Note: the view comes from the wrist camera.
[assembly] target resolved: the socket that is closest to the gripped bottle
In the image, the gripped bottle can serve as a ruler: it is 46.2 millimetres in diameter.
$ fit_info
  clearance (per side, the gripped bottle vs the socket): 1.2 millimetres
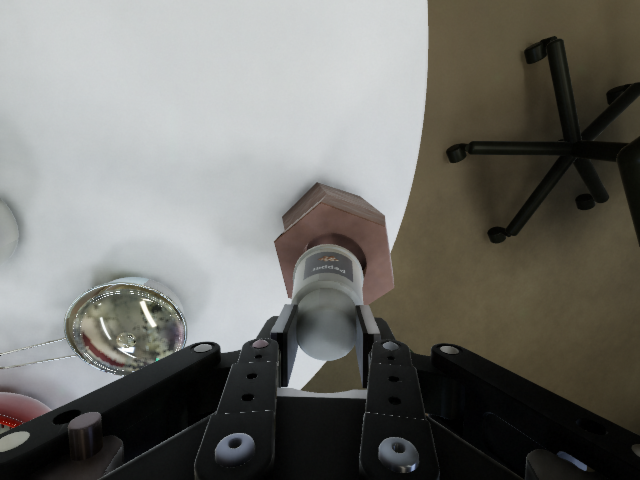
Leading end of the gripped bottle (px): (328, 276)
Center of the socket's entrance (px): (333, 264)
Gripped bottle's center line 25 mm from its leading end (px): (327, 292)
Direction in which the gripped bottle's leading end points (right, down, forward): [0.04, -0.26, 0.96]
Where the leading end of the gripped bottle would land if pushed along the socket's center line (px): (332, 264)
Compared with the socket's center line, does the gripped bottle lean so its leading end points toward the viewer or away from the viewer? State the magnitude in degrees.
6 degrees away
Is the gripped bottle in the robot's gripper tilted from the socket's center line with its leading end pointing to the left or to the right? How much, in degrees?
7 degrees left
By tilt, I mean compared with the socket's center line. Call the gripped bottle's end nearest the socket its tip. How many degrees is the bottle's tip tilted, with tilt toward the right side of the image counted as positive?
-7°
